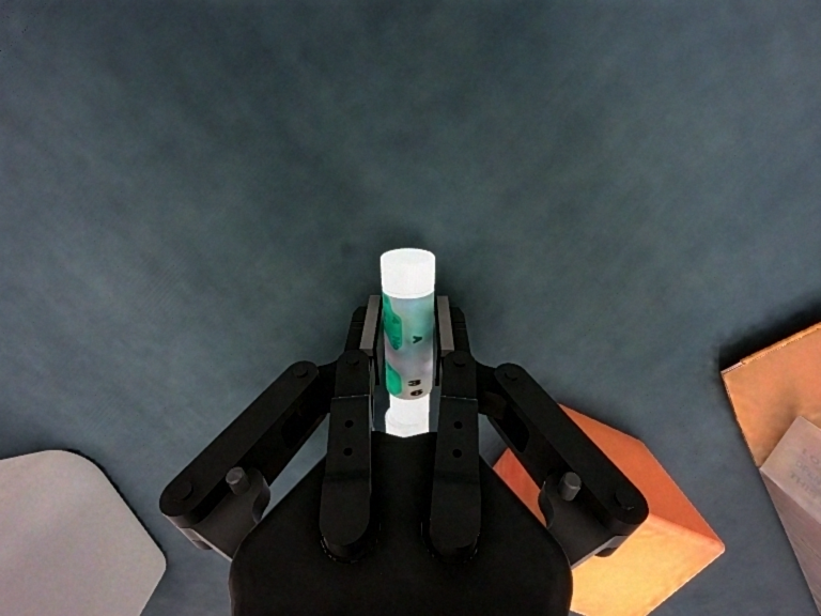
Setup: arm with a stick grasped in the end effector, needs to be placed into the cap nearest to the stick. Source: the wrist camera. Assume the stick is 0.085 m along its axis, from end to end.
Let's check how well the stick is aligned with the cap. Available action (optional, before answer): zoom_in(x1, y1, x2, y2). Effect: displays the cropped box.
zoom_in(320, 270, 540, 490)
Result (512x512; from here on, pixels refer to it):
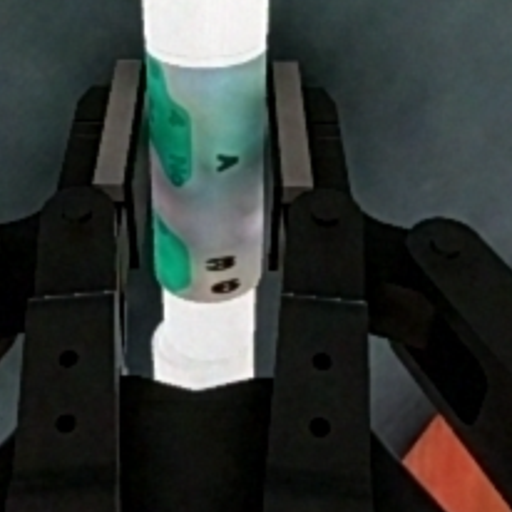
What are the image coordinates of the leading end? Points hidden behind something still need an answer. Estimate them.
(209, 328)
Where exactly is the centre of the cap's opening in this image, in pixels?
(202, 338)
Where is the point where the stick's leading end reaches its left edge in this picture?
(164, 329)
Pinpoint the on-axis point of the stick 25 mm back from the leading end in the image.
(208, 237)
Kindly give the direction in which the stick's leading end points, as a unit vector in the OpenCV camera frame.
[0.01, 0.90, 0.43]
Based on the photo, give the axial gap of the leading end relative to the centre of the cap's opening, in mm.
6
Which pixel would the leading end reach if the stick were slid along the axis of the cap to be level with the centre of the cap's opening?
(210, 351)
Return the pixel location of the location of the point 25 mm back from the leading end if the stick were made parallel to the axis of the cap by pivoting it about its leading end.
(205, 233)
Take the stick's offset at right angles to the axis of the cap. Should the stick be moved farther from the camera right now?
Yes
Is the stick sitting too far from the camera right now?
No
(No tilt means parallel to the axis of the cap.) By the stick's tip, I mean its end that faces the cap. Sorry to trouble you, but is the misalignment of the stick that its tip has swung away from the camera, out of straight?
Yes
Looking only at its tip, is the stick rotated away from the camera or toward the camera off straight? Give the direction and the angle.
Away from the camera, 4°
